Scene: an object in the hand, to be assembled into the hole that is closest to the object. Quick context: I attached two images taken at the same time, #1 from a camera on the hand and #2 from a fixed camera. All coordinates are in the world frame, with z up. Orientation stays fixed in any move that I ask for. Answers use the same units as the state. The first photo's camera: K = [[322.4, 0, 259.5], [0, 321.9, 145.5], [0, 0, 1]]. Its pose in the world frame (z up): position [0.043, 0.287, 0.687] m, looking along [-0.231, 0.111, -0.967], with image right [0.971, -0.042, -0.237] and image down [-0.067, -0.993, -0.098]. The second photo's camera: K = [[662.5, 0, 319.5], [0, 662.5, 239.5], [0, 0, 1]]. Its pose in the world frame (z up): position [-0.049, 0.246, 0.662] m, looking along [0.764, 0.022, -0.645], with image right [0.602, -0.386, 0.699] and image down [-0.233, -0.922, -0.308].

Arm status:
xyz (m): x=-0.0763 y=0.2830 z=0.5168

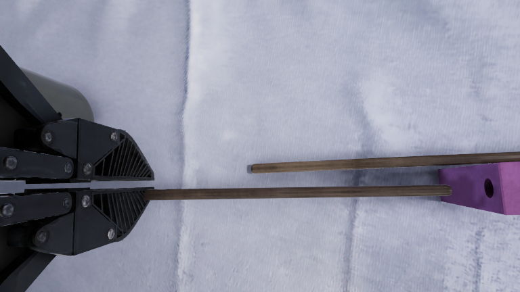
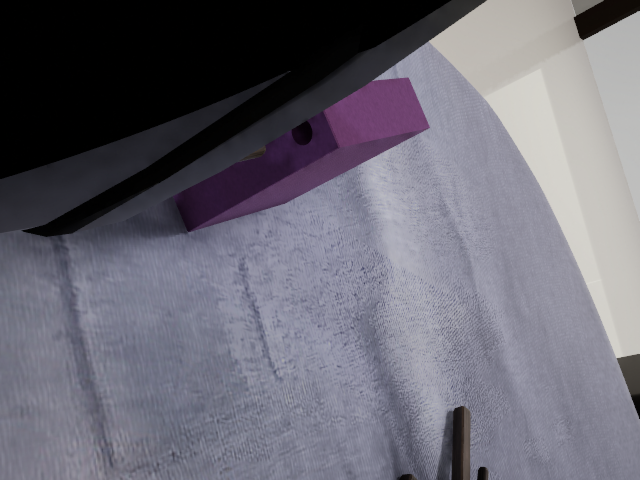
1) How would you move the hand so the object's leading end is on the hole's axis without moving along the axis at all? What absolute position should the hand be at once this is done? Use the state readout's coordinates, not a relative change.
x=-0.0763 y=0.2836 z=0.5232
